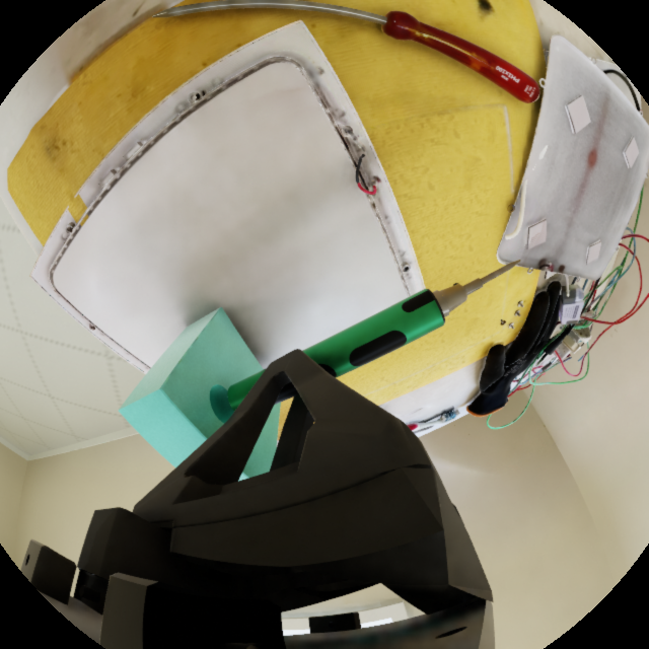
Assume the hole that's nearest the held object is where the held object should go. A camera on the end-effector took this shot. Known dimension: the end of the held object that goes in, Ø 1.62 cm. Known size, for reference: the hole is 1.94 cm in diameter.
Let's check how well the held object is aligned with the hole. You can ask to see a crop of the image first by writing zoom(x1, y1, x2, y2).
zoom(200, 280, 380, 460)
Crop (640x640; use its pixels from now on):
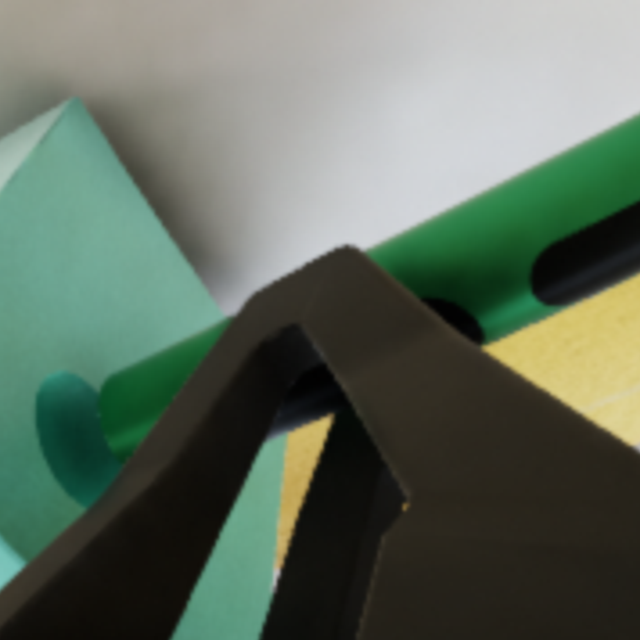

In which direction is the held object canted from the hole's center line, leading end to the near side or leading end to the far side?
Far side

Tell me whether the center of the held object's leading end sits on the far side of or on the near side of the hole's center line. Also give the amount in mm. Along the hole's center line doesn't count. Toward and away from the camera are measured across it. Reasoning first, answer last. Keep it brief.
Leading end at (136, 429), hole at (84, 441)
Gap along the axis ≈ 4.7 mm
Pushed straight in, it lands at (109, 439)
Its miss has a component of 23.6 px to the far side
Scale that way ≈ 4.0 px/mm
Offset = 23.6 / 4.0 = 5.9 mm
Answer: 5.9 mm to the far side

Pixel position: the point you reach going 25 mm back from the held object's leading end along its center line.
(287, 361)

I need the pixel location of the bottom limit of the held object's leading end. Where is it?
(161, 484)

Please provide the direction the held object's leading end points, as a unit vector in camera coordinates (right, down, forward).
[-0.87, 0.45, 0.22]

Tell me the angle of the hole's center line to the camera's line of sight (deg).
56

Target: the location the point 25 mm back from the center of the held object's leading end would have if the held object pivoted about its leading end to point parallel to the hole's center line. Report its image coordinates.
(296, 362)

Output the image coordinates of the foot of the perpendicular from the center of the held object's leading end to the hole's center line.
(111, 430)

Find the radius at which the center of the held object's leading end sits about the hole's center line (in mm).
6.0
